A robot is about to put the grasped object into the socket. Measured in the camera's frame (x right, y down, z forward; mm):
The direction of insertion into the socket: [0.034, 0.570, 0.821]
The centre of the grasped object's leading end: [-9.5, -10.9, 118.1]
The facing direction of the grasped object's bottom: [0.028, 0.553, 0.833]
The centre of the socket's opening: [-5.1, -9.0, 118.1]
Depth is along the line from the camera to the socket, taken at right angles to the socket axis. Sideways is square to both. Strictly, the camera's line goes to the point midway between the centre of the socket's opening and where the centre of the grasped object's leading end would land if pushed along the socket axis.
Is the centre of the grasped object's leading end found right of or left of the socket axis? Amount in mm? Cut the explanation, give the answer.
Left, 4.0 mm

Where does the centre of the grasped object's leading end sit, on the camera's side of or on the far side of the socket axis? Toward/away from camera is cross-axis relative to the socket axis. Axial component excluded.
Far side

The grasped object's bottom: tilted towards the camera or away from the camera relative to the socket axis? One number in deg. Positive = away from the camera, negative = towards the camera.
1
